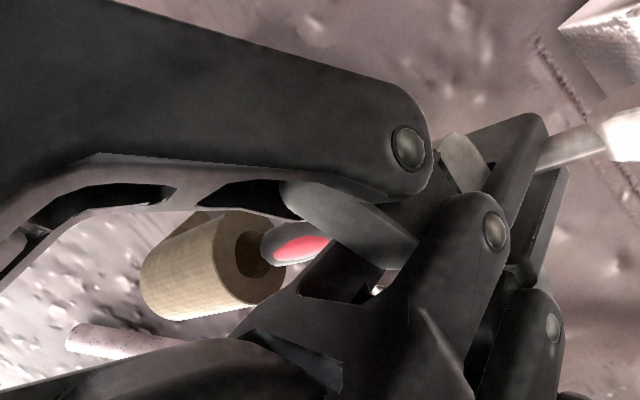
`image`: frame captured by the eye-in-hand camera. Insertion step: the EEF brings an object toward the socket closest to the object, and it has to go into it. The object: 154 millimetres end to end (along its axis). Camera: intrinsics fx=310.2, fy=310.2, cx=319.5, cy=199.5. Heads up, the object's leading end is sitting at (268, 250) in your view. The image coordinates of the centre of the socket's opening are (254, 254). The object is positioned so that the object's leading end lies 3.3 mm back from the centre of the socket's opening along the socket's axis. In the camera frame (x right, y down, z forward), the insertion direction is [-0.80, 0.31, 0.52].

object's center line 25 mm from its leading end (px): (302, 238)
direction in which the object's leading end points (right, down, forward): [-0.67, 0.30, 0.68]
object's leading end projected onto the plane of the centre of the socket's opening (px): (263, 251)

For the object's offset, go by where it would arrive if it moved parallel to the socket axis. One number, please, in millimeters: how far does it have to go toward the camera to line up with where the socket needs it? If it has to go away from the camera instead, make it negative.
+6 mm

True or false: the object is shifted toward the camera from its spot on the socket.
False

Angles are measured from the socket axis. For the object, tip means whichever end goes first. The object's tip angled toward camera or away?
away

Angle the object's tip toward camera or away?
toward
